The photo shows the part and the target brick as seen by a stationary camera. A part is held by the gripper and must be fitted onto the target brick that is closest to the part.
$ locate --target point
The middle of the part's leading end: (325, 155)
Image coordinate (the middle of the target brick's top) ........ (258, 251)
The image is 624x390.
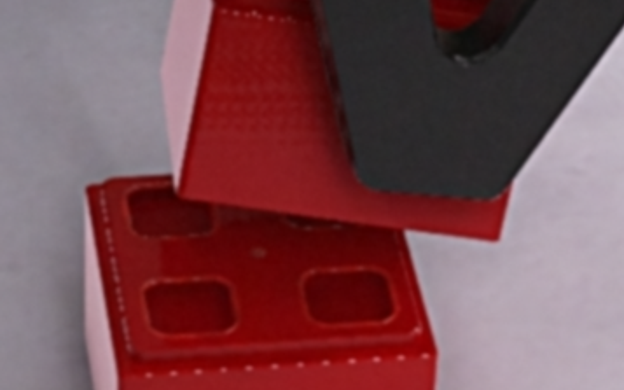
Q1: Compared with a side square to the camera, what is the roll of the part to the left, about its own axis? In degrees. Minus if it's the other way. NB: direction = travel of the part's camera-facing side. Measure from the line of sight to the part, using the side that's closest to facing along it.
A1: -10
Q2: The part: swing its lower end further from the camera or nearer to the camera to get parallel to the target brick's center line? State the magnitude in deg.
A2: Further, 13°
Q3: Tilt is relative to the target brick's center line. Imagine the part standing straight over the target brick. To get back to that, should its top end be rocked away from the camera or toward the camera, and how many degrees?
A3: Toward the camera, 13 degrees.
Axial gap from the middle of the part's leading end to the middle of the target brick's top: 10.6 mm
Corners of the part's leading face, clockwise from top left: (159, 70), (461, 115), (501, 244), (176, 198)
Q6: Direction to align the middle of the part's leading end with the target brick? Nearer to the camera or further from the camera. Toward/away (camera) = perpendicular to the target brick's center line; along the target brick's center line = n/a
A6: Nearer
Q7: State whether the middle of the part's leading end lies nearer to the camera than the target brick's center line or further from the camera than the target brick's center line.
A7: Further
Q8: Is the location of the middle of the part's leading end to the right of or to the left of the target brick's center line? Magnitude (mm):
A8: Right, 6.2 mm
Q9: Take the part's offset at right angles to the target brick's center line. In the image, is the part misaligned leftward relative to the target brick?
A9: No
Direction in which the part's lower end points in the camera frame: [-0.21, 0.90, 0.39]
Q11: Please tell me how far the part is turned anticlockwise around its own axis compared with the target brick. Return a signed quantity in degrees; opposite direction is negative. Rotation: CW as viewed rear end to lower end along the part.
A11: -5
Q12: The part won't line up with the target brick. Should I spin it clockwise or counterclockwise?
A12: Spin it 5° counterclockwise.
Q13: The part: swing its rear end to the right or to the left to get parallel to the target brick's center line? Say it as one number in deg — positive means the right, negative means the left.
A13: -9
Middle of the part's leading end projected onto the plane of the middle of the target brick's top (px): (321, 242)
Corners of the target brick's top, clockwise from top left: (97, 175), (377, 158), (426, 332), (129, 352)
